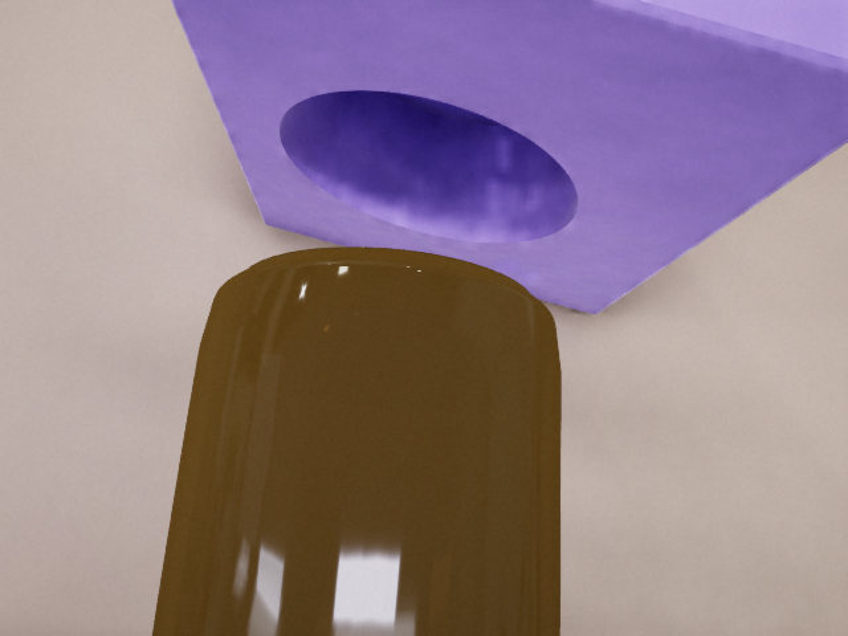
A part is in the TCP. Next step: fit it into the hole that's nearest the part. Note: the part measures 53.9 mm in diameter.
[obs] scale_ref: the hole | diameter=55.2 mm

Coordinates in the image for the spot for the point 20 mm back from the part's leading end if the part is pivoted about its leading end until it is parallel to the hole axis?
(352, 426)
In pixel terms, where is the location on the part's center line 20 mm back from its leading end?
(376, 430)
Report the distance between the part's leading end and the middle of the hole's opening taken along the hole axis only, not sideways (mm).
27.0
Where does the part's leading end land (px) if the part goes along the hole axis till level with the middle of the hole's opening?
(430, 150)
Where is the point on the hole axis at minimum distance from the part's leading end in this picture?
(388, 319)
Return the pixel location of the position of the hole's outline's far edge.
(412, 230)
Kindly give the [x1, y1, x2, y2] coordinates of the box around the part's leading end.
[230, 242, 543, 341]
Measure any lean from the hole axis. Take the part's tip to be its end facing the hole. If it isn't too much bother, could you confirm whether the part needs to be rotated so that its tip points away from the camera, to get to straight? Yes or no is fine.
No
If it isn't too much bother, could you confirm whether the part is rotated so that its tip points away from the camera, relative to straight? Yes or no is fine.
Yes
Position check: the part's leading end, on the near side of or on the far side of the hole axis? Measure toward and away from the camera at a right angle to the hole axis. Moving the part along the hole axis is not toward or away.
Near side
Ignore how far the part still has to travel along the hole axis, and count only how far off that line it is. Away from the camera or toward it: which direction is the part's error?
Toward the camera.
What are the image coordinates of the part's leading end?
(387, 302)
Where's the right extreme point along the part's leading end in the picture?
(537, 317)
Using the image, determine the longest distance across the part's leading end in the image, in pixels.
313
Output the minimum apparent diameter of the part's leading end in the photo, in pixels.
96
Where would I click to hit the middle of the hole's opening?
(427, 180)
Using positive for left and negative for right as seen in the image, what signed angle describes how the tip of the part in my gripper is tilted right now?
10°
